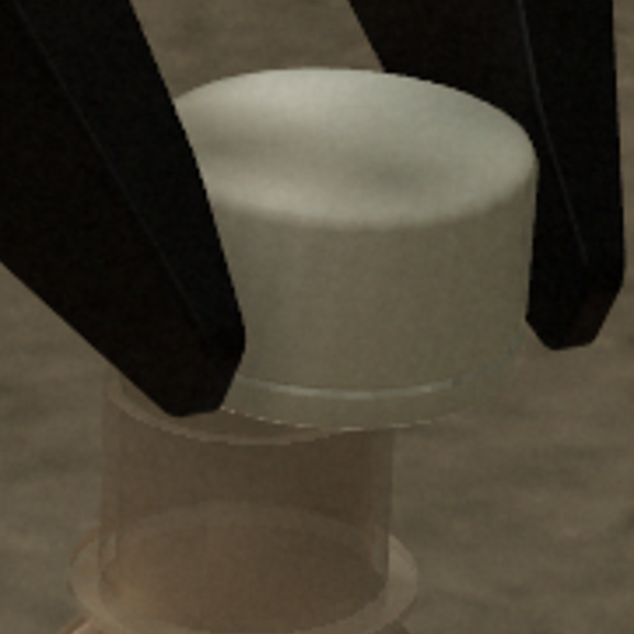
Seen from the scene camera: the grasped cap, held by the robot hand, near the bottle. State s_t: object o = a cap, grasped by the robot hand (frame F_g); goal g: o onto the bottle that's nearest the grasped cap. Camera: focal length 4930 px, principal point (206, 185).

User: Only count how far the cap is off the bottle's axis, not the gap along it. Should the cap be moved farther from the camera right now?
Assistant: Yes

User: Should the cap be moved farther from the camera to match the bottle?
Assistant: Yes

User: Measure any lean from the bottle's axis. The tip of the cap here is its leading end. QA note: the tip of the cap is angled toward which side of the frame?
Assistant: Left

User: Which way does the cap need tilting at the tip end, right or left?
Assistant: Right

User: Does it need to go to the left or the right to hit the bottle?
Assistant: left

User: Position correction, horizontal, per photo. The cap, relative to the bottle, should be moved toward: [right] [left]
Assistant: Left

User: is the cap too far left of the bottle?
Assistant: no
